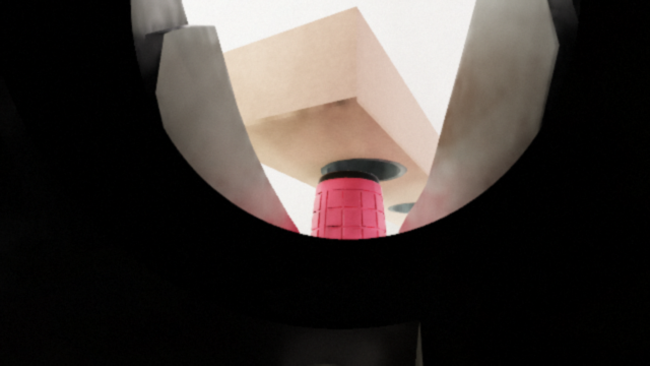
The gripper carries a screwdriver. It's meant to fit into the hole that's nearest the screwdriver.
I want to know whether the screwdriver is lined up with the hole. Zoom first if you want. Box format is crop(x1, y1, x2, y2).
crop(250, 110, 420, 280)
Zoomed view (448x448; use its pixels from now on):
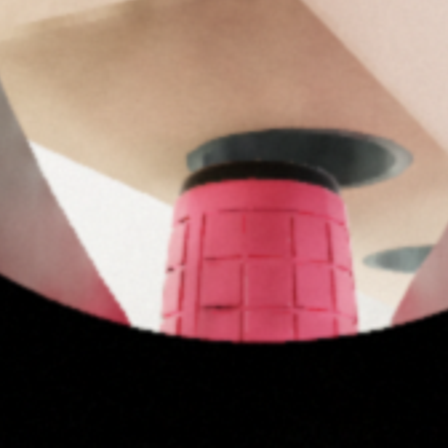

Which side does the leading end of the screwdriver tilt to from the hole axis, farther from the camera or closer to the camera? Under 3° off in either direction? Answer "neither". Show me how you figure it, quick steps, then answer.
Leading end at (259, 173)
10 mm back along its center line: (259, 261)
If it were straight, that would be at (259, 261)
The difference has a component of 0.4 px closer to the camera
At about 1.77 px/mm, that's 0.4 / 1.77 = 0.2 mm
Its rear end leans asin(0.2 / 10) = 1° that way, so its leading end points farther from the camera
Answer: neither

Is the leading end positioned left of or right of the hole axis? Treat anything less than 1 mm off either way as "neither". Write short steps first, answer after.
Leading end at (259, 173), hole at (297, 163)
Gap along the axis ≈ 2.1 mm
Pushed straight in, it lands at (259, 156)
Its miss has a component of 38.2 px left
Scale that way ≈ 8.76 px/mm
Offset = 38.2 / 8.76 = 4.4 mm
Answer: left

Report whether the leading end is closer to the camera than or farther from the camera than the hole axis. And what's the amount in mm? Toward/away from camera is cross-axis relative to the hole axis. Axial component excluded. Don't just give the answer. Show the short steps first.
Leading end at (259, 173), hole at (297, 163)
Gap along the axis ≈ 2.1 mm
Pushed straight in, it lands at (259, 156)
Its miss has a component of 8.0 px closer to the camera
Scale that way ≈ 2.55 px/mm
Offset = 8.0 / 2.55 = 3.1 mm
Answer: 3.1 mm closer

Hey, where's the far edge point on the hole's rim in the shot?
(296, 189)

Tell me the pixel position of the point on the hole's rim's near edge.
(299, 133)

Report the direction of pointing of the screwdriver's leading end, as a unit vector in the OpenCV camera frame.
[0.02, -0.96, 0.28]
